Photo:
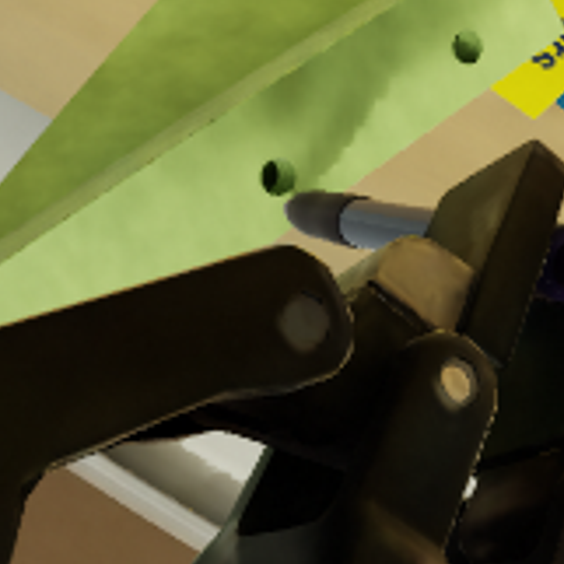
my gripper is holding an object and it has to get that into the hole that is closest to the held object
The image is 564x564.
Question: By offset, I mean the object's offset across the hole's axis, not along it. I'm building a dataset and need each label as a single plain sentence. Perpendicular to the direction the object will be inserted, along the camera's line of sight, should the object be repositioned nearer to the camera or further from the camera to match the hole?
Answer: It should be repositioned nearer to the camera.
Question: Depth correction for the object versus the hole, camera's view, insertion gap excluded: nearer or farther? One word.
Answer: nearer
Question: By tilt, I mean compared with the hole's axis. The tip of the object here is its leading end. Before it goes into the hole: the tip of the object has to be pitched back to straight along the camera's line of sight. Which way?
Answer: Toward the lens
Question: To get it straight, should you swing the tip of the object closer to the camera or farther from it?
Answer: closer
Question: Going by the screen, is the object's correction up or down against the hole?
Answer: The correction is up on the screen.
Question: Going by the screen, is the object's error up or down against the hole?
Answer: The error is down on the screen.
